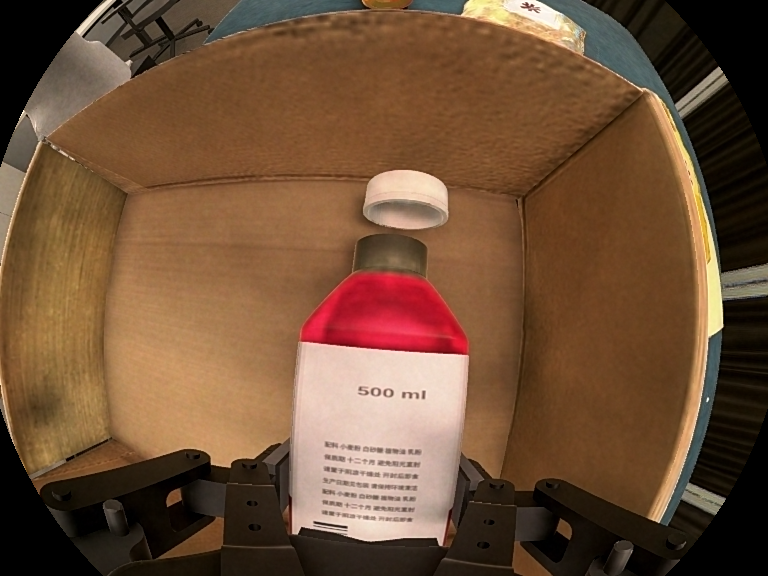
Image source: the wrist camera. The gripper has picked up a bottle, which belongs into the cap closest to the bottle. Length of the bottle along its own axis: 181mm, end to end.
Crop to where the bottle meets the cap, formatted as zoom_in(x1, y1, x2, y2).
zoom_in(240, 110, 660, 530)
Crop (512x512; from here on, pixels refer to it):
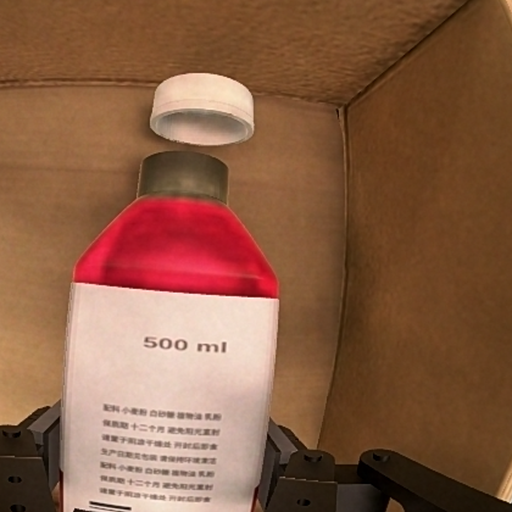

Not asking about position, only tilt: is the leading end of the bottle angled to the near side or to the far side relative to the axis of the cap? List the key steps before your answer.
If it were straight, the bottle would be seen about 76° from end-on
It's seen about 67° from end-on
Its tail end leans 76 - 67 = 9° to the near side, so its leading end points to the far side
=> Far side

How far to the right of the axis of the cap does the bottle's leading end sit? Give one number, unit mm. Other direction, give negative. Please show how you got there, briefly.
Leading end at (184, 170), cap at (201, 129)
Gap along the axis ≈ 17.4 mm
Pushed straight in, it lands at (188, 129)
Its miss has a component of 13.4 px left
Scale that way ≈ 2.47 px/mm
Offset = 13.4 / 2.47 = 5.4 mm
=> -5.4

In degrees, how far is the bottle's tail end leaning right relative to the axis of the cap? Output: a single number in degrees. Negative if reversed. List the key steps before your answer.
Leading end at (184, 170)
50 mm back along its center line: (174, 299)
If it were straight, that would be at (173, 298)
The difference has a component of 1.4 px right
At about 2.69 px/mm, that's 1.4 / 2.69 = 0.5 mm
Its tail end leans asin(0.5 / 50) = 1° that way, so its leading end points left
=> 1

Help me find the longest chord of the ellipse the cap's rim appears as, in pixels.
92 px

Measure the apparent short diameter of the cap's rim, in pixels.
32 px

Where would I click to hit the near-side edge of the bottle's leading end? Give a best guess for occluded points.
(185, 150)

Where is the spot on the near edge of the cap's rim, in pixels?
(204, 111)

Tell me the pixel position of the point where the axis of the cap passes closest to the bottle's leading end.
(198, 171)
